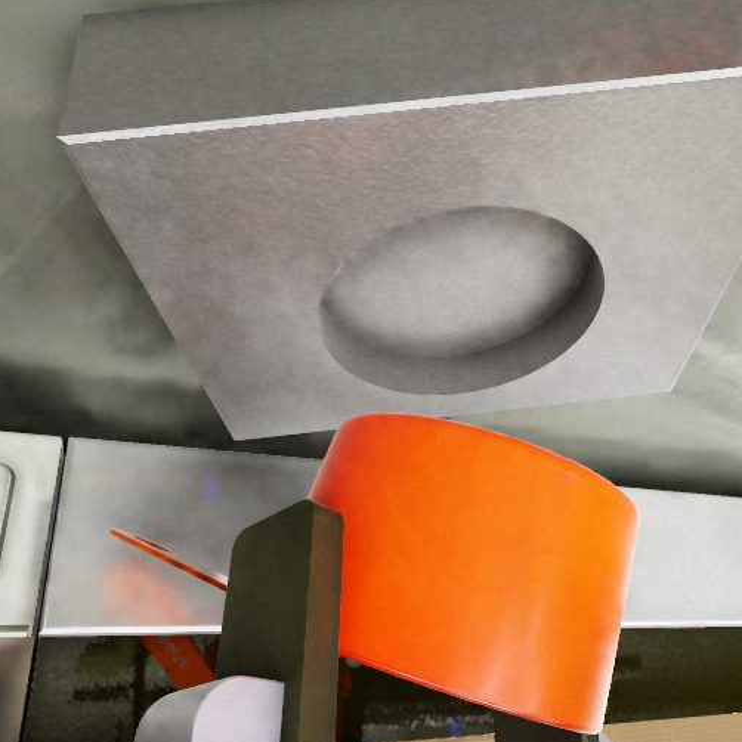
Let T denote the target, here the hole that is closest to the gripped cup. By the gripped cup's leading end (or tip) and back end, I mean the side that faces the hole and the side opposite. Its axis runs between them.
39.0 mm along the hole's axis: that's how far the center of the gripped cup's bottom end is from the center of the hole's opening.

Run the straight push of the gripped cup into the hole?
No. Tilt the gripped cup's back end 26.0 deg to the right and 9.7 deg toward the viewer, pivoting on its leading end. Then guide it straight in.

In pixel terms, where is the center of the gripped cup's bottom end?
x=485, y=472

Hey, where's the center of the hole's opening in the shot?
x=461, y=317

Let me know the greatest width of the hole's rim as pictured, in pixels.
290

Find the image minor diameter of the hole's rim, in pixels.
183

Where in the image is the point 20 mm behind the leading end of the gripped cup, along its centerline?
x=456, y=569

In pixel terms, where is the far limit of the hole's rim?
x=474, y=391

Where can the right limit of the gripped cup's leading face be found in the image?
x=638, y=514

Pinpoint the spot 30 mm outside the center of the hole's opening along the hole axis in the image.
x=481, y=432

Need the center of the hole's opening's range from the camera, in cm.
15.6 cm

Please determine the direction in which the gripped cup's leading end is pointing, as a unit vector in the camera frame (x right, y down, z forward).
[0.31, -0.92, 0.24]

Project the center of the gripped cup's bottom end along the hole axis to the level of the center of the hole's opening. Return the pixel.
x=459, y=317

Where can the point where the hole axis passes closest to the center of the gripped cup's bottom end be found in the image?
x=488, y=472
